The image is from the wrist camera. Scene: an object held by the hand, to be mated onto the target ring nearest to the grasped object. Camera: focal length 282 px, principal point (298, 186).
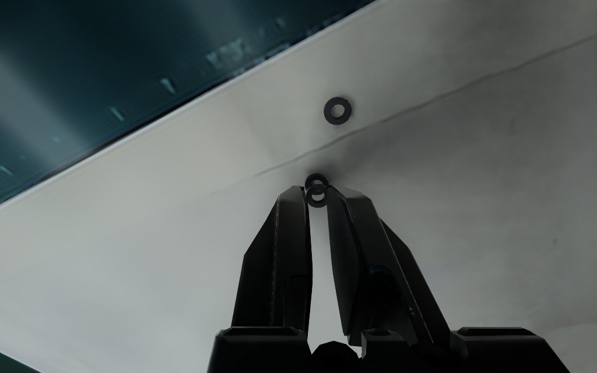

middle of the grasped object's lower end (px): (317, 194)
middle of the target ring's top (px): (316, 185)
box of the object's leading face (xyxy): [305, 183, 329, 205]
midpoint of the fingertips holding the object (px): (317, 190)
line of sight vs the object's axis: 24°
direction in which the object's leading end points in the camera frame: [-0.01, -0.37, 0.93]
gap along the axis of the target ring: 3.5 mm
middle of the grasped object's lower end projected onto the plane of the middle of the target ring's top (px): (317, 190)
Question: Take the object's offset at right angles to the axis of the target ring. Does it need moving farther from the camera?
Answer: No.
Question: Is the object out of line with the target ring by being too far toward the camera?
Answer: No
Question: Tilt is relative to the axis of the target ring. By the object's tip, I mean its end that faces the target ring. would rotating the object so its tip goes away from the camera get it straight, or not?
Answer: no
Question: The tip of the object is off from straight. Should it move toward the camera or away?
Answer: toward
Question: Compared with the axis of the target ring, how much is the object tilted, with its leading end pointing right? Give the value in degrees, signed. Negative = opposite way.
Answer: -2
